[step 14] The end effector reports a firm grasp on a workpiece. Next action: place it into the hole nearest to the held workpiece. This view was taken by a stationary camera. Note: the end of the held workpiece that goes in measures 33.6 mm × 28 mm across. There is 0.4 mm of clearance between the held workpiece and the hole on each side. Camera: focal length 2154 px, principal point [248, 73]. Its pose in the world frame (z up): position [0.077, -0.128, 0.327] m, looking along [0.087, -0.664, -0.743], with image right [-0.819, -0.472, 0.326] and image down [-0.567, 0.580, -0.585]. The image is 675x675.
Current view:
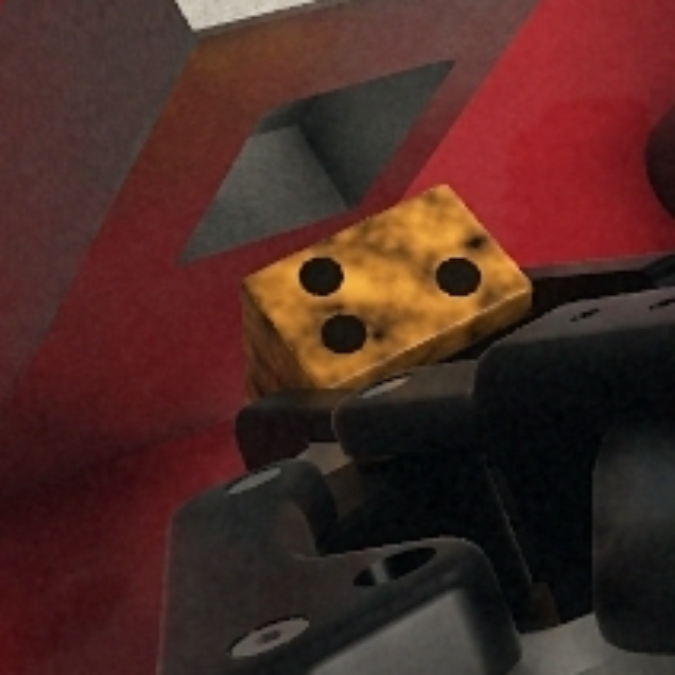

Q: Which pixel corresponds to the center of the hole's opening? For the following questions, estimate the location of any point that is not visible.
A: [314, 162]

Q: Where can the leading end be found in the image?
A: [341, 312]

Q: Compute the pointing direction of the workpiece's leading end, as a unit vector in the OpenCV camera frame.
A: [-0.50, -0.63, 0.59]

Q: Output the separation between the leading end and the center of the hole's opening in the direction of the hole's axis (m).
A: 0.017 m

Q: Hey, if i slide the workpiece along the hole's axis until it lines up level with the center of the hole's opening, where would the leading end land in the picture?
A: [272, 195]

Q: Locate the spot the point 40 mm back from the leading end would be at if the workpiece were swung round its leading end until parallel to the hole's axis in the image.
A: [516, 608]

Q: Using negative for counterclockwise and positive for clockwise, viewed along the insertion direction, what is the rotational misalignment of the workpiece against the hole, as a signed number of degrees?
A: -15°

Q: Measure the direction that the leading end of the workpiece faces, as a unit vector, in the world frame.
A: [0.82, -0.52, -0.24]

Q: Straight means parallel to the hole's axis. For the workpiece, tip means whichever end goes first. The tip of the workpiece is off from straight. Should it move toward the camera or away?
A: toward

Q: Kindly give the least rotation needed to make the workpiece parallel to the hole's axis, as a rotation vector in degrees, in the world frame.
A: [-7, -12, 2]

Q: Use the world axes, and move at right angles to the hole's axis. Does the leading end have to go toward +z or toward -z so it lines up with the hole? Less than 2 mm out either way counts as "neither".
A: +z

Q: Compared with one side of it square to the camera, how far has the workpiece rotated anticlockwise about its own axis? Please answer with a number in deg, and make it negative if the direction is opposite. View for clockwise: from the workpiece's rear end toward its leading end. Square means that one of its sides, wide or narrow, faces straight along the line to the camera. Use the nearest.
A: -22

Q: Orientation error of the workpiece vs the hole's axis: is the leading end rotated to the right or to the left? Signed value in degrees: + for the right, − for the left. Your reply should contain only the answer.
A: -6

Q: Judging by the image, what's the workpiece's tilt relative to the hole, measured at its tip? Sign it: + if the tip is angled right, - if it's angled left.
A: -6°
